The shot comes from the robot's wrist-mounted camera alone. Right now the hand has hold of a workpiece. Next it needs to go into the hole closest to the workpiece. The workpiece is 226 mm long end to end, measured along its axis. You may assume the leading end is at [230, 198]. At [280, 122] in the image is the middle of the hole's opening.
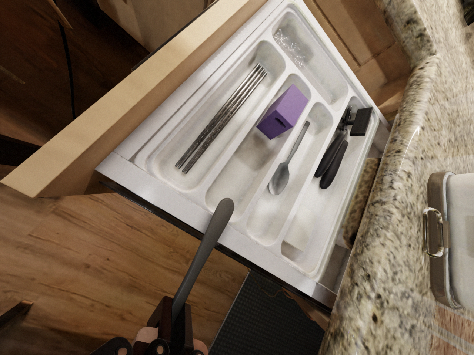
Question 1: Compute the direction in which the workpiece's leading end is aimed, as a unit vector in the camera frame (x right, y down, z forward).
[0.42, -0.78, 0.46]

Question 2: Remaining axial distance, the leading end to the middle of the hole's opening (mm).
130.6 mm

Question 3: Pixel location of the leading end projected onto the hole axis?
[231, 199]

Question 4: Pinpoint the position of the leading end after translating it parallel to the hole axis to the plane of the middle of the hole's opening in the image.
[280, 120]

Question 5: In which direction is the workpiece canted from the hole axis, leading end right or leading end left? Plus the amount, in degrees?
Left, 5°

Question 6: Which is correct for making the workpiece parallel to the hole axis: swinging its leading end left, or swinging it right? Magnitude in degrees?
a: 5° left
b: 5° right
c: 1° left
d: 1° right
b

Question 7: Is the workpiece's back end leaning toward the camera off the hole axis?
Yes
